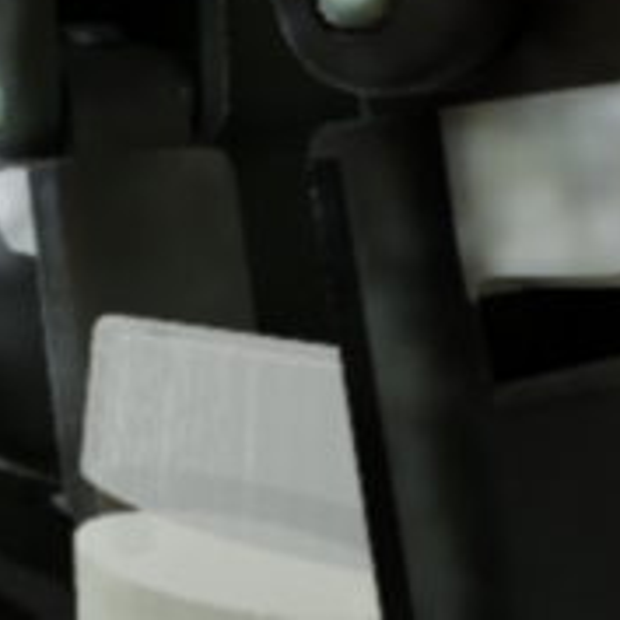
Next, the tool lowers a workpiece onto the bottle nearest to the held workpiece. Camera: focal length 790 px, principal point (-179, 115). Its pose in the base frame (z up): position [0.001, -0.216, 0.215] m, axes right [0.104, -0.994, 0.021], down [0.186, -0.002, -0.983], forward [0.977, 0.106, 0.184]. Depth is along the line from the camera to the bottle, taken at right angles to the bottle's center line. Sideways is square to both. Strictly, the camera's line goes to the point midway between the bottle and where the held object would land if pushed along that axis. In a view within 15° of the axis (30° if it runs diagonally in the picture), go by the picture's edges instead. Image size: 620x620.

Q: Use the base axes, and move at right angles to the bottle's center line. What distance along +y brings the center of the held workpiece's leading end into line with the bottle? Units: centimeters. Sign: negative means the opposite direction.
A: 0.30
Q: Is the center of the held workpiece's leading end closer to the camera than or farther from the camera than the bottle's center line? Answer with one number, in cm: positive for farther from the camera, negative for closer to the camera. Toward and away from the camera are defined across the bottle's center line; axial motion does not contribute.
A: -0.03
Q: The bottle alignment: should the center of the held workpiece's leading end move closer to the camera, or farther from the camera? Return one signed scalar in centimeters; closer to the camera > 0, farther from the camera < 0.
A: -0.03
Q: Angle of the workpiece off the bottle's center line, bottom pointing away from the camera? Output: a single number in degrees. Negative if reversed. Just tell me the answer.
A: -3
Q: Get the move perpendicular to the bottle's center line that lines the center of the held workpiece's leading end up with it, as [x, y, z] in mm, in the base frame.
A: [1.5, 3.0, 0.0]
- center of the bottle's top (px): (227, 554)
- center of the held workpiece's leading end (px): (270, 511)
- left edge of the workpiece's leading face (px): (82, 466)
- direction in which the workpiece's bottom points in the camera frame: [-0.14, 0.97, -0.19]
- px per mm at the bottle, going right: 13.9
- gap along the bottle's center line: 0.39 cm
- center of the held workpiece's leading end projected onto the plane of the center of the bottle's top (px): (274, 563)
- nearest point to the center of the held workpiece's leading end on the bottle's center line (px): (224, 503)
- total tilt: 7 degrees
